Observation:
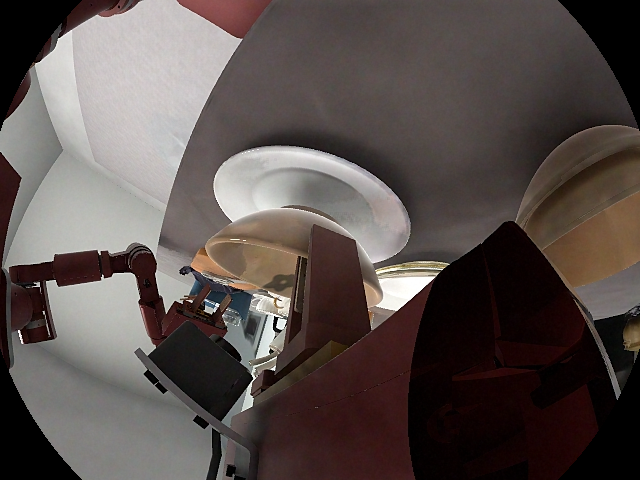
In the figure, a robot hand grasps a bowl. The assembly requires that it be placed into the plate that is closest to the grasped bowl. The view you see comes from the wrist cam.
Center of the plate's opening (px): (306, 225)
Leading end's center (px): (307, 226)
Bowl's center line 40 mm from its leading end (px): (293, 272)
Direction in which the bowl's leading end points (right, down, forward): [0.24, -0.87, 0.42]
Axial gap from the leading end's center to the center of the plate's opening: 8.5 mm
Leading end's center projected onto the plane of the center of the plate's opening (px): (310, 217)
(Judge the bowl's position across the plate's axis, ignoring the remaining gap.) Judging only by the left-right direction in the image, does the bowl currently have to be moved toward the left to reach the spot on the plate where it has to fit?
Yes
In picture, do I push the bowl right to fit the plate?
No
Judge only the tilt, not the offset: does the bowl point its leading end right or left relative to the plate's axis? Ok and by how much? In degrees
0°
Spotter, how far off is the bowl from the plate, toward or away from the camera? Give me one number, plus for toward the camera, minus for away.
+14.9 mm
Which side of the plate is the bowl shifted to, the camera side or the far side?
The camera side, 14.9 mm.
